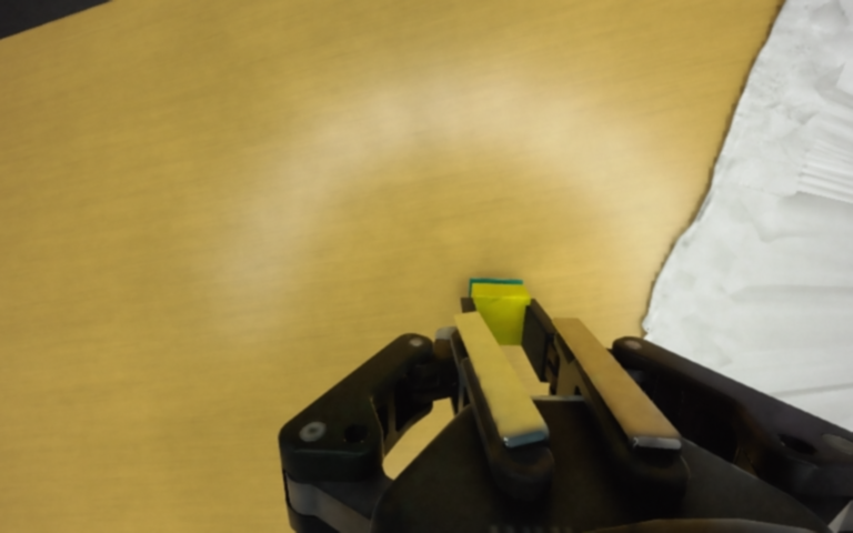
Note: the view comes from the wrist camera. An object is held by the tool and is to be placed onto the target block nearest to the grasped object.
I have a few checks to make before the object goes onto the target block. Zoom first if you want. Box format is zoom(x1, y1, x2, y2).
zoom(440, 240, 560, 360)
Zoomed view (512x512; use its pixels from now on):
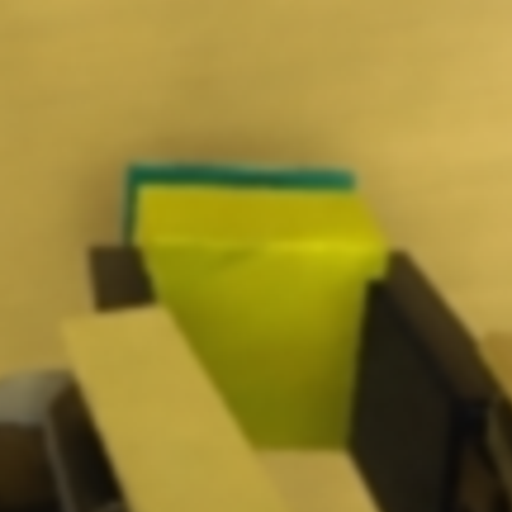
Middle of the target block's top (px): [236, 274]
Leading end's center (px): [238, 286]
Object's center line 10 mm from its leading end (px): [251, 327]
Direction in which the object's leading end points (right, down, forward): [0.04, -0.36, 0.93]
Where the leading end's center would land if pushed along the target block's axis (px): [235, 276]

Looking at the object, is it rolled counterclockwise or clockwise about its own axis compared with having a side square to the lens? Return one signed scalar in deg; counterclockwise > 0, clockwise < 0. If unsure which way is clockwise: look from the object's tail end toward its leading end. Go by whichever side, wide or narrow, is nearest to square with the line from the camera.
-20.3

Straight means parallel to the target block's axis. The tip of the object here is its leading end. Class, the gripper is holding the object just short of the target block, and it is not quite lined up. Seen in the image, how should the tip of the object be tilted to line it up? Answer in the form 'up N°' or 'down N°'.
down 22.5°

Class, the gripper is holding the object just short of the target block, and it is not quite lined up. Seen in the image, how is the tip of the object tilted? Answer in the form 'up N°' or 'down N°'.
up 22.5°

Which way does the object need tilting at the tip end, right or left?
Right

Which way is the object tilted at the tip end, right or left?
Left
